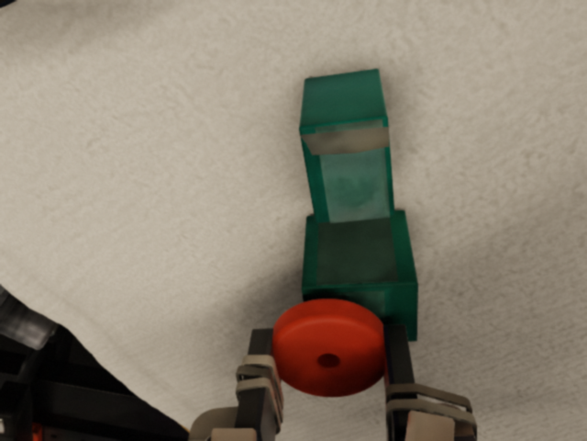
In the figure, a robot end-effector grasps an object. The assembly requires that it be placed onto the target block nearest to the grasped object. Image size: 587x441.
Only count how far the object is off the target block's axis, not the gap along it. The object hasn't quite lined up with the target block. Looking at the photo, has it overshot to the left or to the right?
It has overshot to the left.

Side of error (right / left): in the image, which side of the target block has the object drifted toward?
Left

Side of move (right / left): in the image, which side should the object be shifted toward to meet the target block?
Right

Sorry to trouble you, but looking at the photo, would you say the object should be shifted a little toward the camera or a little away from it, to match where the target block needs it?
toward

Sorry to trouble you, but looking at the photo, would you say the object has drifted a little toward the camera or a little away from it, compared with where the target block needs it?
away
